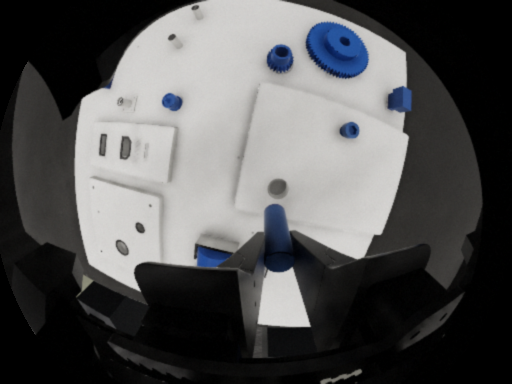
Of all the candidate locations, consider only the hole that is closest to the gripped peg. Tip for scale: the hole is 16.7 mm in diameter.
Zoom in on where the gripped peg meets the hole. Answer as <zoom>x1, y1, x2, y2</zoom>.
<zoom>190, 140, 330, 280</zoom>
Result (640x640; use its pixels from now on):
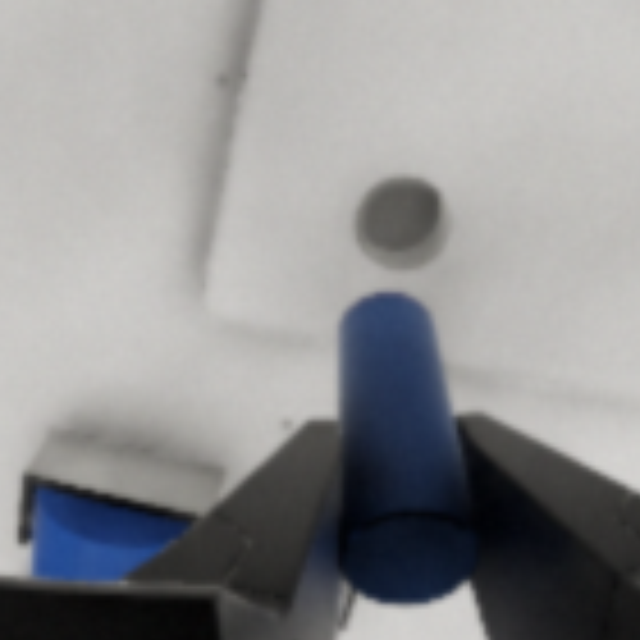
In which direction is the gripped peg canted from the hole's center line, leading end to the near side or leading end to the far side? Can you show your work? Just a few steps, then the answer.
If it were straight, the gripped peg would be seen about 21° from end-on
It's seen about 31° from end-on
Its back end leans 31 - 21 = 10° to the far side, so its leading end points to the near side
=> Near side
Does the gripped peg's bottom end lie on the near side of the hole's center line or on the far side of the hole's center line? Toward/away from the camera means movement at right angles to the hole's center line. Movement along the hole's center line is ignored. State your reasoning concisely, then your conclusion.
Leading end at (386, 333), hole at (403, 224)
Gap along the axis ≈ 15.1 mm
Pushed straight in, it lands at (380, 304)
Its miss has a component of 70.0 px to the far side
Scale that way ≈ 5.46 px/mm
Offset = 70.0 / 5.46 = 12.8 mm
=> Far side
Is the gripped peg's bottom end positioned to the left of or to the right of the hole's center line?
Left
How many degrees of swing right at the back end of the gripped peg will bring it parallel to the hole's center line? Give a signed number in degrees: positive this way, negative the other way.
4
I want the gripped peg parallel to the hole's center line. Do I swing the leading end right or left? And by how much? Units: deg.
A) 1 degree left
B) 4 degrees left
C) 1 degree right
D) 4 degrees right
B
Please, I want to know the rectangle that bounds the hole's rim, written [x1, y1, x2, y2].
[354, 176, 450, 270]
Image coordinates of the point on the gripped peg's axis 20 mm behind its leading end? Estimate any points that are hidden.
(394, 407)
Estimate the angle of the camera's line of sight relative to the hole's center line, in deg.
14 degrees
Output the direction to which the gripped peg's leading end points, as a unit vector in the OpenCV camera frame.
[0.03, -0.42, 0.91]
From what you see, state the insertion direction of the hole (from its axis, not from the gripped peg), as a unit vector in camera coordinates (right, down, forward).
[0.02, -0.24, 0.97]
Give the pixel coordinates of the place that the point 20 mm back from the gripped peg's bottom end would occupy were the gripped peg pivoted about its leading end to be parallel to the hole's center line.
(397, 384)
